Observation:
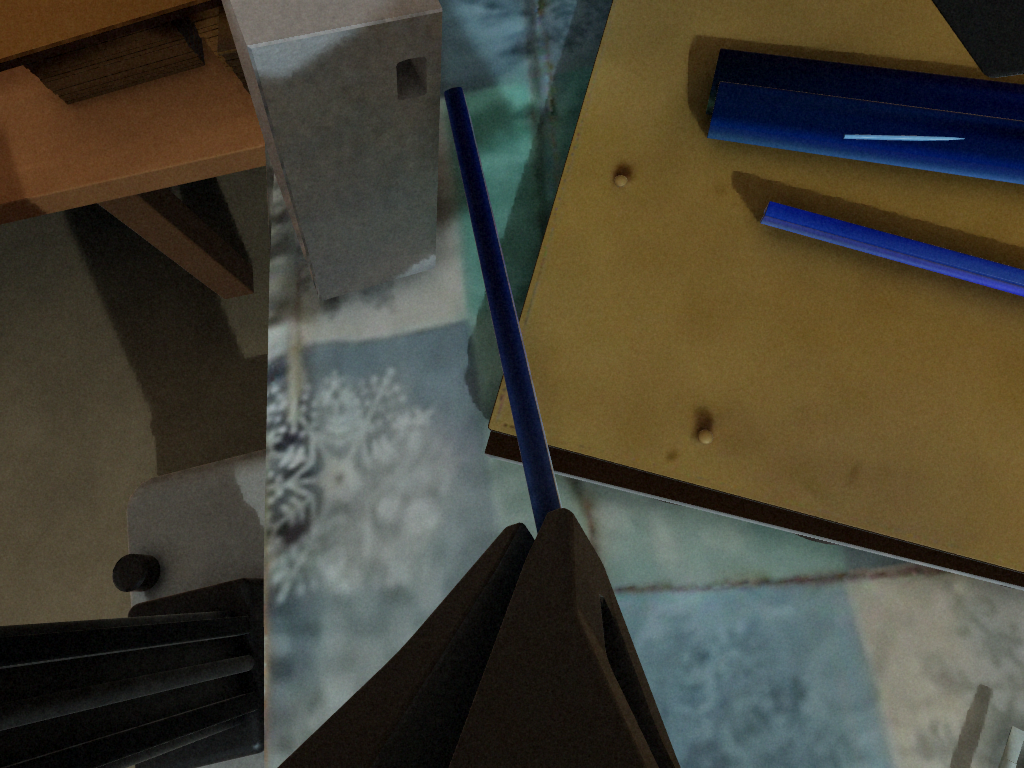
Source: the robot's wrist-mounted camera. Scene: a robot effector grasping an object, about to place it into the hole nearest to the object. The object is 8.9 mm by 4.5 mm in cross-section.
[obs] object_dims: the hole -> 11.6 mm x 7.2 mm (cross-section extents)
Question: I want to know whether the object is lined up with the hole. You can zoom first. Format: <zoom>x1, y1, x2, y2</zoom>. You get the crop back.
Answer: <zoom>370, 10, 560, 200</zoom>
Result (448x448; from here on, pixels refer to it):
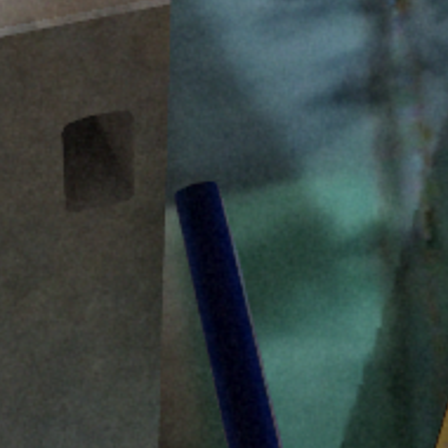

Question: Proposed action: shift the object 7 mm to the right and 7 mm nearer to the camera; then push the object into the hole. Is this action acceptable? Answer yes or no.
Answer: No. That move goes the wrong way. Tilt the object's rear end 9° to the right and 11° further from the camera, pivoting on its leading end. Roll it 15° clockwise, as seen from its rear end. Shift the object 7 mm to the left and 7 mm nearer to the camera. Then push it straight in.
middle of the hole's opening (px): (98, 162)
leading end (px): (204, 219)
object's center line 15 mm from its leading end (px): (228, 324)
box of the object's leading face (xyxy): [171, 176, 236, 260]
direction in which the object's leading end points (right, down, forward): [-0.19, -0.86, 0.47]
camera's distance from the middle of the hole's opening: 17.3 cm
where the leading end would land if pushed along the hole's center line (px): (182, 174)
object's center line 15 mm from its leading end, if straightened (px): (260, 334)
